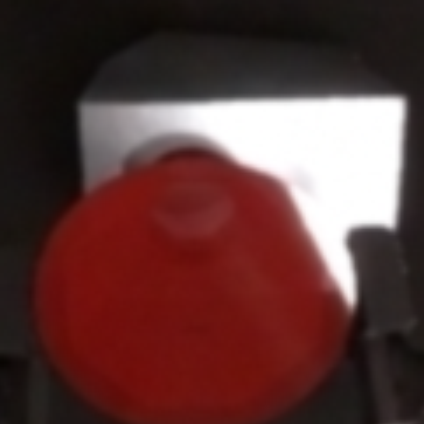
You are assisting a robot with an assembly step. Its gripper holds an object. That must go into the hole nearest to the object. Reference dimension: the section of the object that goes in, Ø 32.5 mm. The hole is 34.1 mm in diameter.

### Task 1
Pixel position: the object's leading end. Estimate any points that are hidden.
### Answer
[192, 198]

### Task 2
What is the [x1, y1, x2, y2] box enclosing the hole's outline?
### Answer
[111, 131, 249, 257]

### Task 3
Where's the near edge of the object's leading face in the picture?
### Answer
[190, 146]

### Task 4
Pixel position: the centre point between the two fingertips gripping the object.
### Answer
[193, 281]

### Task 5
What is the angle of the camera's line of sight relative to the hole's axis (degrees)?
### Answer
22

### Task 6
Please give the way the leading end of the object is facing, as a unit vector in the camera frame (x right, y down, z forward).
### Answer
[-0.02, -0.07, 1.00]

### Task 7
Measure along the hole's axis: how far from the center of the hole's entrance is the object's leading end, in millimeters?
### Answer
1.3 mm

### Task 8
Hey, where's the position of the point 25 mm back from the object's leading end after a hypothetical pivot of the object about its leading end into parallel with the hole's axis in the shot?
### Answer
[194, 243]

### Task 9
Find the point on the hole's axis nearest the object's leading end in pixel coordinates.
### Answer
[180, 199]

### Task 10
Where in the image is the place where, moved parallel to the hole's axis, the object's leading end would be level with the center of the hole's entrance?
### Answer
[191, 196]

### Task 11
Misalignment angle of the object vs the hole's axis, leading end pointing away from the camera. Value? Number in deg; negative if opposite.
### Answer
5

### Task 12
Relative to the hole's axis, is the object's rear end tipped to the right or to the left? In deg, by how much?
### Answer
0 degrees

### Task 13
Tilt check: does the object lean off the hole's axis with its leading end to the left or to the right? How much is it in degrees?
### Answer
0 degrees

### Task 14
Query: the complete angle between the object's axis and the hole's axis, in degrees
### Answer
5
